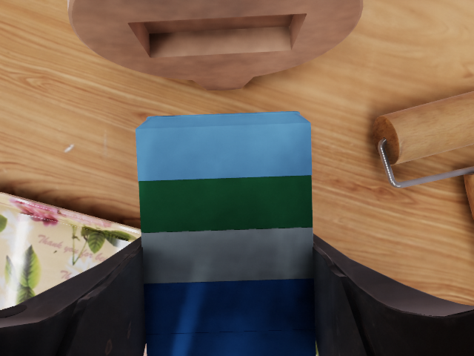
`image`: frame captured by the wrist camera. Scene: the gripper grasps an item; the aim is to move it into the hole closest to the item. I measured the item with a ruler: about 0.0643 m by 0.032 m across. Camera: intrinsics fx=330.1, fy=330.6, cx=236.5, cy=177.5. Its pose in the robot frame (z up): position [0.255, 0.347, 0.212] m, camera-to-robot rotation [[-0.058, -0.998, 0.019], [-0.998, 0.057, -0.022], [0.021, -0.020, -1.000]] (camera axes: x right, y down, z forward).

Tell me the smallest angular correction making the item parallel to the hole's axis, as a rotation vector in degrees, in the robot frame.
[0, 4, 1]
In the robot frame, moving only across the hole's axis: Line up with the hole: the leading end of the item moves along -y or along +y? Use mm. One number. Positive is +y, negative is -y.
0.2
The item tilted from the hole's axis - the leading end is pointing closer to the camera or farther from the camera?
closer
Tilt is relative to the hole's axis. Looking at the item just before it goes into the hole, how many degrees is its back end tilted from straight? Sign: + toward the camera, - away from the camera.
-4°
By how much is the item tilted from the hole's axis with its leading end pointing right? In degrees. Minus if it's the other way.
1
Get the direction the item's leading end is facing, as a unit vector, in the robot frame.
[1.00, -0.02, 0.06]
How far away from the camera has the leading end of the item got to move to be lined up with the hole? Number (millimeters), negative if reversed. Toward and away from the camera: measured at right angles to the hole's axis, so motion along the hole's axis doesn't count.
-0.1
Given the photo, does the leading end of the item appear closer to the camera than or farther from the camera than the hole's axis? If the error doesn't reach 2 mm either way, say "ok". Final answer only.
ok
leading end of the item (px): (224, 118)
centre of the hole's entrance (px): (219, 38)
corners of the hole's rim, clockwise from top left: (127, 22), (307, 13), (291, 50), (150, 57)
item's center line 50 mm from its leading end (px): (228, 238)
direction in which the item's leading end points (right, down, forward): [-0.03, -1.00, -0.04]
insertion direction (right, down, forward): [-0.06, -1.00, 0.02]
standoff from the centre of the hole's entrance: 33.3 mm
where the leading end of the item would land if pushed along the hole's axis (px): (219, 38)
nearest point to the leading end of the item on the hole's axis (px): (223, 118)
